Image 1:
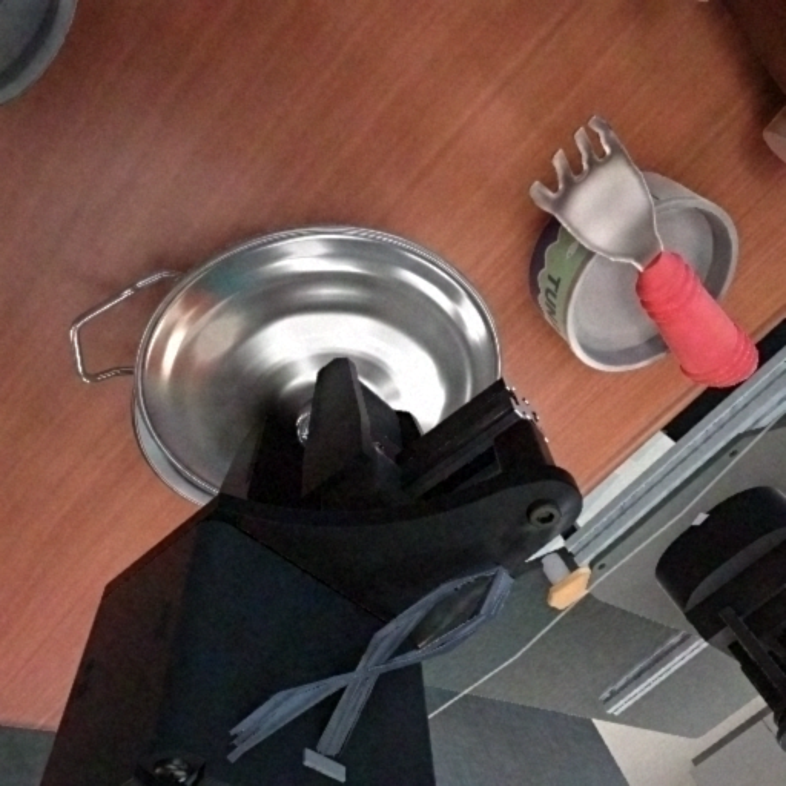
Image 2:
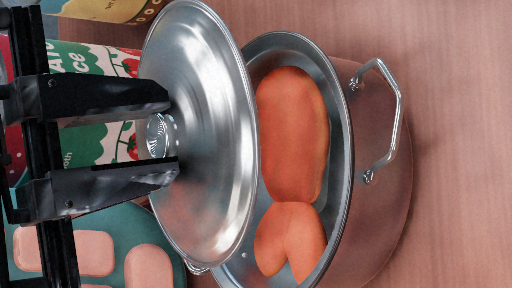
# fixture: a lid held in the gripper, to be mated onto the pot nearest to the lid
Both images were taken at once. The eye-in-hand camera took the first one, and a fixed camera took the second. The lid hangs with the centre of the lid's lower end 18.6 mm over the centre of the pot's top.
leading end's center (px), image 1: (324, 386)
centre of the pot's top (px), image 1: (307, 403)
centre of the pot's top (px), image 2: (267, 171)
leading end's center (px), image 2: (200, 132)
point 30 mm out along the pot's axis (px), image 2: (194, 165)
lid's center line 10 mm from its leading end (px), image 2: (174, 135)
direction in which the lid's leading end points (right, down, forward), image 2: [0.88, -0.09, 0.47]
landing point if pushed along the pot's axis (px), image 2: (244, 137)
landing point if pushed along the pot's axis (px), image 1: (307, 347)

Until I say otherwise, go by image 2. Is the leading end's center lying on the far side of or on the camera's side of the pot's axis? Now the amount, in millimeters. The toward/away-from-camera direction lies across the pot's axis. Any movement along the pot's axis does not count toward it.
16.6 mm to the far side

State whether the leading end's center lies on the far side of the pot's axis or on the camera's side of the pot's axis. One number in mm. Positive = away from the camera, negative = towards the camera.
16.6

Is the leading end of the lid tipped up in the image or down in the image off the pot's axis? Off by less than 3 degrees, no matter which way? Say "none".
up

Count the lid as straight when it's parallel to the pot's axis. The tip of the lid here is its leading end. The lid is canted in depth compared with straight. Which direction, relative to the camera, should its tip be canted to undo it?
Away from the camera

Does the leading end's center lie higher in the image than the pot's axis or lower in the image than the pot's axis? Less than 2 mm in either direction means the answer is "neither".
higher

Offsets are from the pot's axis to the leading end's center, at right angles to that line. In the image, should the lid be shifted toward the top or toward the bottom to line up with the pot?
Toward the bottom
